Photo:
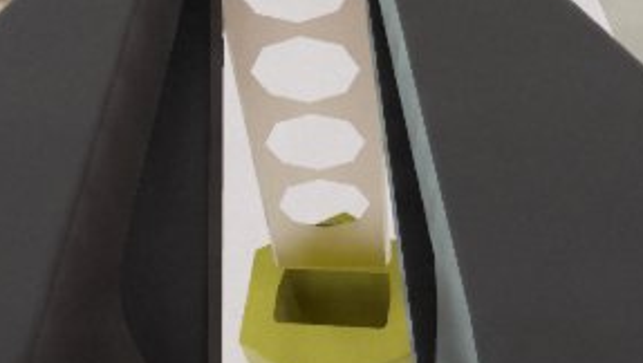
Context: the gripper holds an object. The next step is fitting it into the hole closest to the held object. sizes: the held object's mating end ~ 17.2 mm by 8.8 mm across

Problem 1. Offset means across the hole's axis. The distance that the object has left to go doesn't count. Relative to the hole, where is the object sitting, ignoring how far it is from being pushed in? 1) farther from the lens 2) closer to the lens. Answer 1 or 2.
1

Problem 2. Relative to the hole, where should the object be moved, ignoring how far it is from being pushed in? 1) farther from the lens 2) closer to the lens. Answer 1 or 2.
2

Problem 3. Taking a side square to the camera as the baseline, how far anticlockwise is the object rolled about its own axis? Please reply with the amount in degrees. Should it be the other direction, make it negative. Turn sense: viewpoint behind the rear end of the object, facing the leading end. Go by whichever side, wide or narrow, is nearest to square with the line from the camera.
-7

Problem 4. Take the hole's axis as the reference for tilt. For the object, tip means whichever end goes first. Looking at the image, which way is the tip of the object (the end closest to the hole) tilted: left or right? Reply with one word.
left

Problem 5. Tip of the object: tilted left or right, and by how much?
Left by 4°

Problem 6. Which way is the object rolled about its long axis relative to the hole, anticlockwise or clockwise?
anticlockwise

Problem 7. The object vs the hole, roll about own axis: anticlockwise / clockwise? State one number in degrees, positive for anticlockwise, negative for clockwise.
+6
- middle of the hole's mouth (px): (332, 297)
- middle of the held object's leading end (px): (333, 246)
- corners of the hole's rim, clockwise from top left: (280, 267), (393, 273), (387, 329), (271, 322)
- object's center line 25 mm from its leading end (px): (321, 151)
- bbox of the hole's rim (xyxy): [271, 267, 393, 329]
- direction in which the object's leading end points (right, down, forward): [0.09, 0.57, 0.82]
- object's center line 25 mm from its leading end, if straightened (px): (307, 153)
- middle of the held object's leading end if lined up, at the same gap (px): (323, 267)
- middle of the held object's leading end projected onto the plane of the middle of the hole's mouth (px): (341, 277)
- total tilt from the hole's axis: 4°
